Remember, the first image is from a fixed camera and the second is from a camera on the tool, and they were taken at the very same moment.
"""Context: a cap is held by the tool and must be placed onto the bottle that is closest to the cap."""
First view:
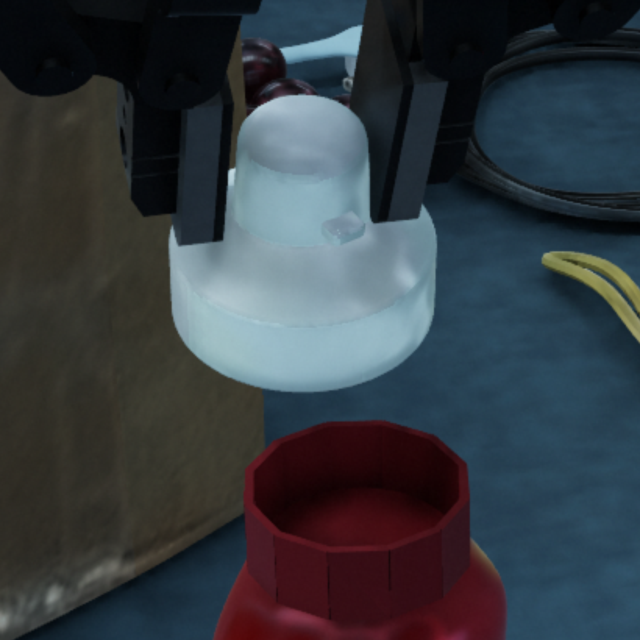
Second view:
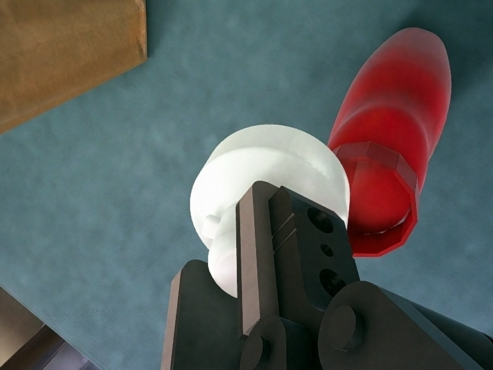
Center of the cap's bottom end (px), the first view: (303, 306)
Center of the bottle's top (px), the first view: (356, 483)
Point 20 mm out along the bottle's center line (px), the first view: (353, 378)
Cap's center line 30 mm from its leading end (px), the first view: (302, 157)
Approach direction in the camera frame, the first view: [0.02, 0.82, 0.58]
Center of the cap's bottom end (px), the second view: (275, 191)
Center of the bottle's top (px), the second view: (357, 210)
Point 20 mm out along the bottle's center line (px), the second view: (346, 243)
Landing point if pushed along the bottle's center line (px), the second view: (292, 166)
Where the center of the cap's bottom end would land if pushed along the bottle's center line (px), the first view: (306, 400)

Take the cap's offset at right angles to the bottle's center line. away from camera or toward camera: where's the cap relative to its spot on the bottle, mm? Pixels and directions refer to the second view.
toward camera, 4.3 mm

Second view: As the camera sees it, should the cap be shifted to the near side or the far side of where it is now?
the far side

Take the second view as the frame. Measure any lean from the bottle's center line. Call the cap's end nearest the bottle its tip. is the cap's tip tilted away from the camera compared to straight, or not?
no

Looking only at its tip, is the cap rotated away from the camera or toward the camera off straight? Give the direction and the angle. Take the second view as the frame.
Toward the camera, 2.5°

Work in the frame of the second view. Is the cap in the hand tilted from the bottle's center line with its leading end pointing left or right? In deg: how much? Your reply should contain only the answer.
Left, 7.9 degrees

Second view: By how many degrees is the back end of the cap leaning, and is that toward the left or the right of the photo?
7.9°, toward the right.

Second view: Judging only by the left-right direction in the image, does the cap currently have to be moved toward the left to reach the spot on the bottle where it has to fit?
No

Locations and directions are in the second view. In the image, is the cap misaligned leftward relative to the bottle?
Yes

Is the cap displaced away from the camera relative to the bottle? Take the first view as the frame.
Yes

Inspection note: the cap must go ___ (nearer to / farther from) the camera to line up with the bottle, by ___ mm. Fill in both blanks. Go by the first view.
Nearer to, 23.6 mm

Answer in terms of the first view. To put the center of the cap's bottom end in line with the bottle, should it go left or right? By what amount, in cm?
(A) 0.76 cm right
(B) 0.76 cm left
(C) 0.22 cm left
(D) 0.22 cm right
A

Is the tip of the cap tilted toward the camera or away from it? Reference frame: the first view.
away

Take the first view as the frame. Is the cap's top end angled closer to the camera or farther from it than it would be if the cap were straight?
It's angled closer to the camera.
